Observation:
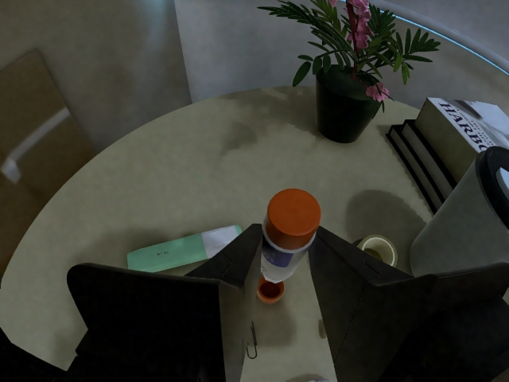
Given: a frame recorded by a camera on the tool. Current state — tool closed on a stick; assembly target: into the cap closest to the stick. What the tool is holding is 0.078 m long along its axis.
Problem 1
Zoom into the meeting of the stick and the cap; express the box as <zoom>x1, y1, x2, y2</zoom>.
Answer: <zoom>200, 200, 340, 340</zoom>
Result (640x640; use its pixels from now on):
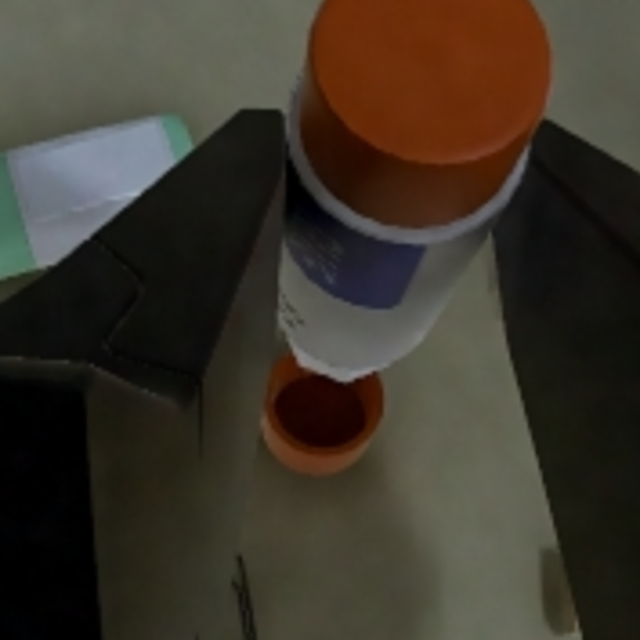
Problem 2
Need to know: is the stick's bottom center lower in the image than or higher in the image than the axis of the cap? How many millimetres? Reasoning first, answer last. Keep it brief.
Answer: Bottom at (344, 321), cap at (324, 398)
Gap along the axis ≈ 54.5 mm
Pushed straight in, it lands at (317, 416)
Its miss has a component of 17.7 px down in the image
Scale that way ≈ 5.41 px/mm
Offset = 17.7 / 5.41 = 3.3 mm
=> lower, 3.3 mm
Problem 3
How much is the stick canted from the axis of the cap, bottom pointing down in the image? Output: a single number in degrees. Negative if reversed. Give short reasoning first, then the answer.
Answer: Bottom at (344, 321)
50 mm back along its center line: (389, 188)
If it were straight, that would be at (388, 155)
The difference has a component of 32.1 px down in the image
At about 9.61 px/mm, that's 32.1 / 9.61 = 3.3 mm
Its rear end leans asin(3.3 / 50) = 4° that way, so its bottom points up in the image
=> -4
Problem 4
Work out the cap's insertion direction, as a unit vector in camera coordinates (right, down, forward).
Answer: [-0.01, 0.58, 0.81]
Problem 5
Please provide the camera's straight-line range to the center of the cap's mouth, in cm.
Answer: 21.1 cm
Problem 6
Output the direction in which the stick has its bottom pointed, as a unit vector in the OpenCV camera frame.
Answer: [-0.01, 0.53, 0.85]
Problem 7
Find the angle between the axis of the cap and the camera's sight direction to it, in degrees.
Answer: 15°
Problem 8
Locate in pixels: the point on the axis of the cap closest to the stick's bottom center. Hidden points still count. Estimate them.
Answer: (352, 298)
